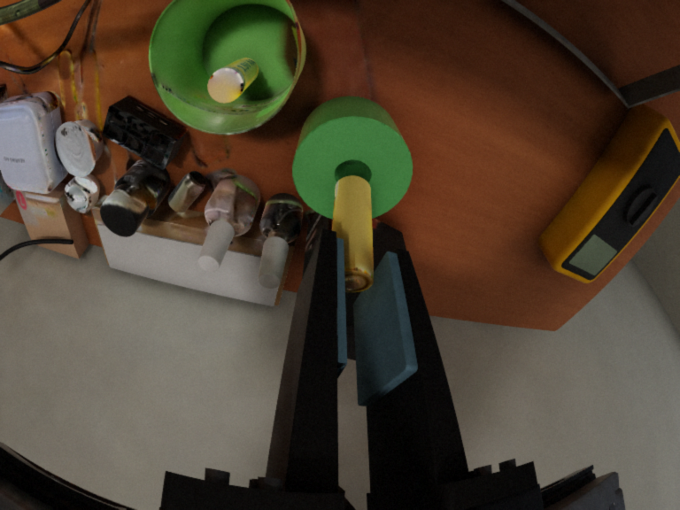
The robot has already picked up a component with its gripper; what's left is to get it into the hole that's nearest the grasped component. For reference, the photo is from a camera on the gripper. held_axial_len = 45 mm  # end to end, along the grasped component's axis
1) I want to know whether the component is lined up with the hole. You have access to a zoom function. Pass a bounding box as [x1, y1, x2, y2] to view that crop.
[230, 80, 460, 310]
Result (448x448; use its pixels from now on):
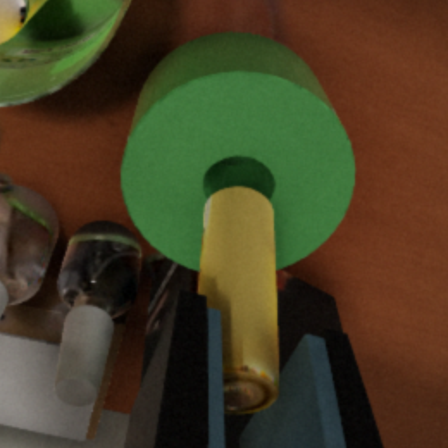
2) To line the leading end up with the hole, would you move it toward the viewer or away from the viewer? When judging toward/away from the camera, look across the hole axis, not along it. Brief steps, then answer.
Leading end at (239, 209), hole at (239, 184)
Gap along the axis ≈ 17.6 mm
Pushed straight in, it lands at (235, 170)
Its miss has a component of 14.5 px toward the viewer
Scale that way ≈ 3.73 px/mm
Offset = 14.5 / 3.73 = 3.9 mm
Answer: away
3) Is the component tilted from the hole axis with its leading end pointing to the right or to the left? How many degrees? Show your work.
Leading end at (239, 209)
30 mm back along its center line: (236, 322)
If it were straight, that would be at (248, 301)
The difference has a component of 14.2 px to the left
At about 5.87 px/mm, that's 14.2 / 5.87 = 2.4 mm
Its tail end leans asin(2.4 / 30) = 5° that way, so its leading end points to the right
Answer: right, 5°
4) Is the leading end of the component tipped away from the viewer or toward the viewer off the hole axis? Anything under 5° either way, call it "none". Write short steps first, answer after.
If it were straight, the component would be seen about 31° from end-on
It's seen about 41° from end-on
Its tail end leans 41 - 31 = 10° away from the viewer, so its leading end points toward the viewer
Answer: toward
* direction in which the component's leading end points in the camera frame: [0.05, -0.81, 0.59]
